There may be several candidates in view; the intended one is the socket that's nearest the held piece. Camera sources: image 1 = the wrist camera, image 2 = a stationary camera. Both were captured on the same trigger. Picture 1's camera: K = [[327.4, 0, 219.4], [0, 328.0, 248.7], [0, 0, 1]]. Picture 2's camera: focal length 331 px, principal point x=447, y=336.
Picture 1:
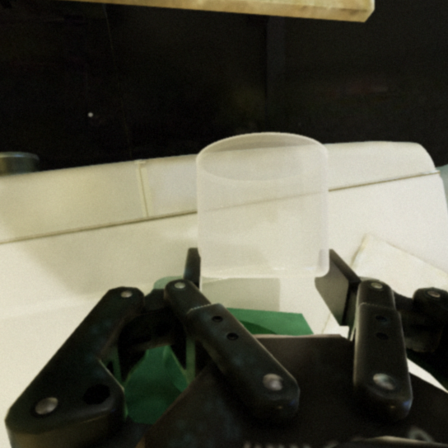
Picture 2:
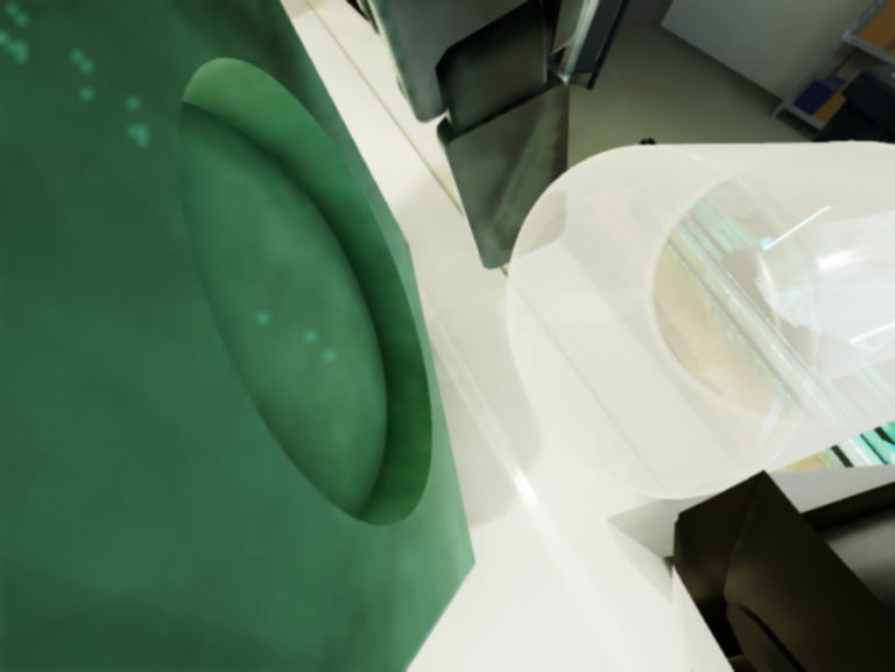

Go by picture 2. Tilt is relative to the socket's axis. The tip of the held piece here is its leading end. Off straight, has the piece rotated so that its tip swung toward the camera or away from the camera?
Toward the camera
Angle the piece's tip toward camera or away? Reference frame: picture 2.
away
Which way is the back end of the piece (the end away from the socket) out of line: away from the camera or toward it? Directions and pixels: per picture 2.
Away from the camera
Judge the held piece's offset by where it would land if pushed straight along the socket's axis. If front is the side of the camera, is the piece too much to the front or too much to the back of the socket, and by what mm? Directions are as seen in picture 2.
Too much to the back, 10.0 mm.
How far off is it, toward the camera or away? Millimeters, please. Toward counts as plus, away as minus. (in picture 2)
-10.0 mm
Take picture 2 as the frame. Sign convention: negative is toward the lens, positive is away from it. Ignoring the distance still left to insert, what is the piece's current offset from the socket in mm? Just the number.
10.0
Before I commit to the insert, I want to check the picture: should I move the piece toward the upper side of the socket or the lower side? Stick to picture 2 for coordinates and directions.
Move it toward the upper side in the picture.
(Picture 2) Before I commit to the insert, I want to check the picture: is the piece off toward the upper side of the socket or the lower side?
It's off toward the lower side in the picture.
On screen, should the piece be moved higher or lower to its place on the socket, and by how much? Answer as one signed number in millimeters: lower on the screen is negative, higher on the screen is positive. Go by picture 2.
+16.2 mm
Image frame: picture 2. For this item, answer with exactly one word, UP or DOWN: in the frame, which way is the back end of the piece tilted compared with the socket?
DOWN
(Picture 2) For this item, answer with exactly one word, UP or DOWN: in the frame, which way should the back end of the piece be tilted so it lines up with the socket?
UP
